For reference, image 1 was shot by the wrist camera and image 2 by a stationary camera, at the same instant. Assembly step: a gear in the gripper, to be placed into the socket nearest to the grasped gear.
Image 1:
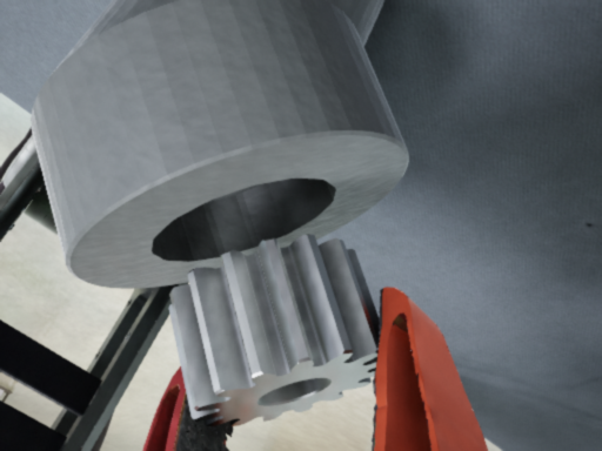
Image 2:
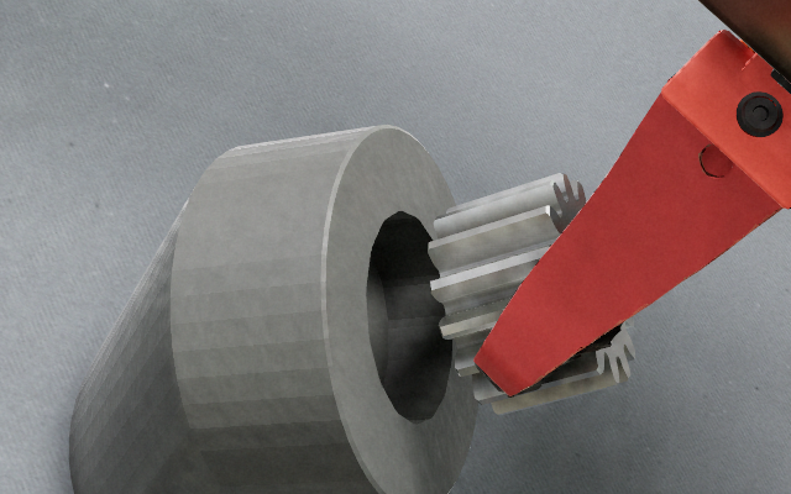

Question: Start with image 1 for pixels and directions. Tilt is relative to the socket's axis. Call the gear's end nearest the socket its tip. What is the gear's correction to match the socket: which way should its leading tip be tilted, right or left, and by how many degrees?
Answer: Left, 3 degrees

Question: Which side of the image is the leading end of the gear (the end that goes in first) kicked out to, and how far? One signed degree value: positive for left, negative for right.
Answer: -3°

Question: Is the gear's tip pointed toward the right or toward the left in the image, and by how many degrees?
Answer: Toward the right, 3°

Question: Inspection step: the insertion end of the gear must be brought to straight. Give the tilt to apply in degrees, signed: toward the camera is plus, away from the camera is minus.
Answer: 10°

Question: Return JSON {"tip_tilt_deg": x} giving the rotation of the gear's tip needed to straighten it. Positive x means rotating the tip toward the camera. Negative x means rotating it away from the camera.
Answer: {"tip_tilt_deg": 10}
